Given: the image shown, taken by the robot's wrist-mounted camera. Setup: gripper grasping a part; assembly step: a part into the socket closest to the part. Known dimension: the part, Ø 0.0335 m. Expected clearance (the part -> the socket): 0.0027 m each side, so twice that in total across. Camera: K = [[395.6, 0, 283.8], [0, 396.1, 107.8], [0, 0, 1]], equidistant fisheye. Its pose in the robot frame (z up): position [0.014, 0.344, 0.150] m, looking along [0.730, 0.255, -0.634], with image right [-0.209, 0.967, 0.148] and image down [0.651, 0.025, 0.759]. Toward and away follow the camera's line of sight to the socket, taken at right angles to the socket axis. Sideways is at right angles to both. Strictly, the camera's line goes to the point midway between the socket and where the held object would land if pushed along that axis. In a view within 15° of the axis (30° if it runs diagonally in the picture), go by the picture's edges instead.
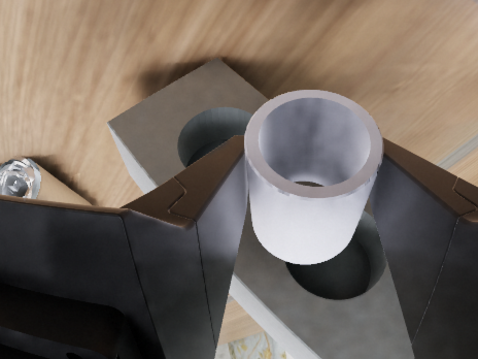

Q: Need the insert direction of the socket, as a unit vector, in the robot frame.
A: [0.99, 0.14, 0.00]
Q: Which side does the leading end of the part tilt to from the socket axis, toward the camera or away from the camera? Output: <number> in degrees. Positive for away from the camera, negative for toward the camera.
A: -1
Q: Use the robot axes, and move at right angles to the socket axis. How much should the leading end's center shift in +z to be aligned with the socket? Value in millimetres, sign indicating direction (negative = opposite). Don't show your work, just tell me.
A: 6.1
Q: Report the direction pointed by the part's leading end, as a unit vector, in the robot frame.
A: [0.98, 0.18, 0.04]
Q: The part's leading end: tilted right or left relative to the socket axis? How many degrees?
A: Right, 3 deg
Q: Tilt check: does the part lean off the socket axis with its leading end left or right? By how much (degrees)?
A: Right, 3 deg
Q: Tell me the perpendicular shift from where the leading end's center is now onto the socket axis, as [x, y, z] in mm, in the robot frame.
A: [-1.8, 13.0, 6.1]
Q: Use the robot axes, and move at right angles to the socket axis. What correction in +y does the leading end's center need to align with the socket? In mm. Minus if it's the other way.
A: 13.0
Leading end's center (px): (304, 216)
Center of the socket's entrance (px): (336, 248)
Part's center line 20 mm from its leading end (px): (308, 183)
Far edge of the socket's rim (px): (352, 204)
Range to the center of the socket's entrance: 14.6 cm
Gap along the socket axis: 18.9 mm
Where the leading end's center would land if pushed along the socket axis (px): (298, 237)
